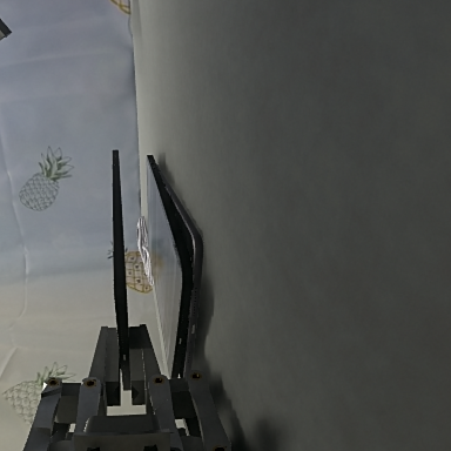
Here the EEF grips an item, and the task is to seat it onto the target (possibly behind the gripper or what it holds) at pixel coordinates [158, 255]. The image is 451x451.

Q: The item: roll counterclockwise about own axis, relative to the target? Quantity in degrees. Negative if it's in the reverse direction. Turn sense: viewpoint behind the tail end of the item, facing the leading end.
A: -3
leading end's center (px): (124, 259)
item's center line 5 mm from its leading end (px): (119, 259)
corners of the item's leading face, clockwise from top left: (118, 146), (124, 246), (126, 290), (131, 394)
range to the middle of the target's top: 28.3 cm
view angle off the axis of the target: 84°
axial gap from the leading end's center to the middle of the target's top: 31.1 mm
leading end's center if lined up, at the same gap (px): (124, 258)
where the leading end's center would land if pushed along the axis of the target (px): (160, 256)
